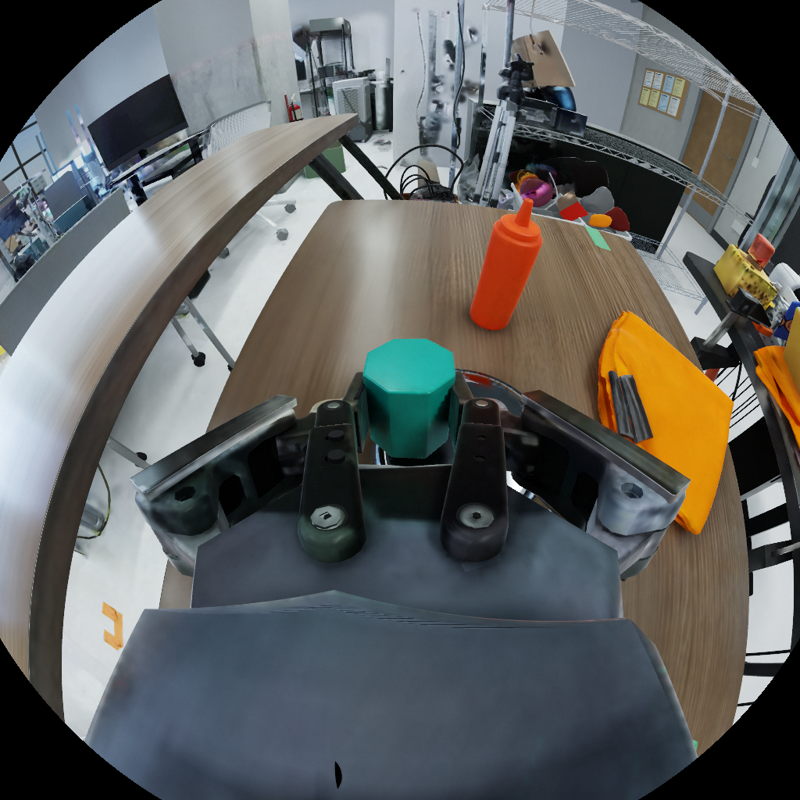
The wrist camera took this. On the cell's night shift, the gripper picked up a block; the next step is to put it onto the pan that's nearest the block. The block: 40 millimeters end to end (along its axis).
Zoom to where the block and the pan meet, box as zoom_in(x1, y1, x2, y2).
zoom_in(130, 190, 580, 640)
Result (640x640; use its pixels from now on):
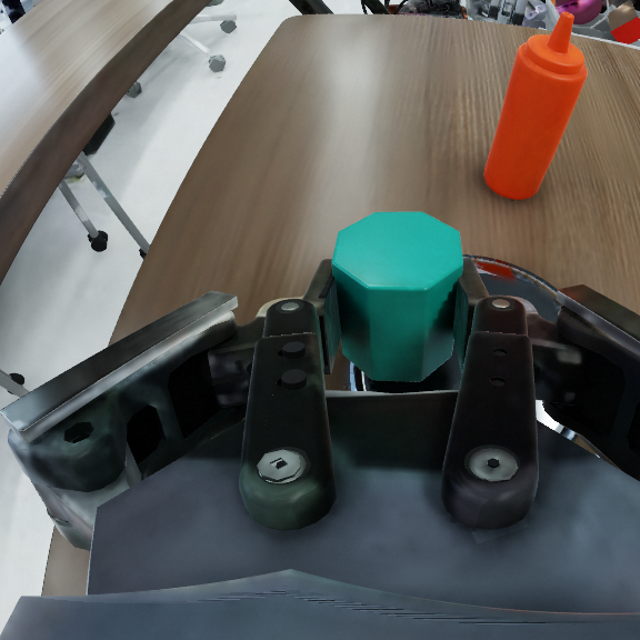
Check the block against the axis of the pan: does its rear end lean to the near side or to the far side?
far side
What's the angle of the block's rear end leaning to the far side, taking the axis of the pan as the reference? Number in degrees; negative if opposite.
15
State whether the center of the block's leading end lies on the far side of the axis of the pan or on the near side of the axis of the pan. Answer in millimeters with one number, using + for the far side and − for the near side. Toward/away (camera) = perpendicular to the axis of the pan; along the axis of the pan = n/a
-7.8
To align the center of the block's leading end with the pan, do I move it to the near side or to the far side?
far side
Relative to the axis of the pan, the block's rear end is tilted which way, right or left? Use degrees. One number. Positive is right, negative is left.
-4
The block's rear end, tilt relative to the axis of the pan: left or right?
left
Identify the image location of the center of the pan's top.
[479, 358]
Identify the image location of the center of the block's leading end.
[398, 338]
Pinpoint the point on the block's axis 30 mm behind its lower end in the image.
[398, 271]
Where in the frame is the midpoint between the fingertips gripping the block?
[397, 284]
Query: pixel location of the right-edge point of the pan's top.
[587, 380]
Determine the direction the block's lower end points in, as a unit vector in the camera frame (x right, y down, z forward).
[0.02, 0.74, 0.68]
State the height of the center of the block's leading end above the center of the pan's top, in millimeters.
18.7 mm
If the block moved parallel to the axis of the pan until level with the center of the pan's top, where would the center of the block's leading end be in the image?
[398, 360]
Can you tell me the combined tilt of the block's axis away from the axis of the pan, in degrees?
16 degrees
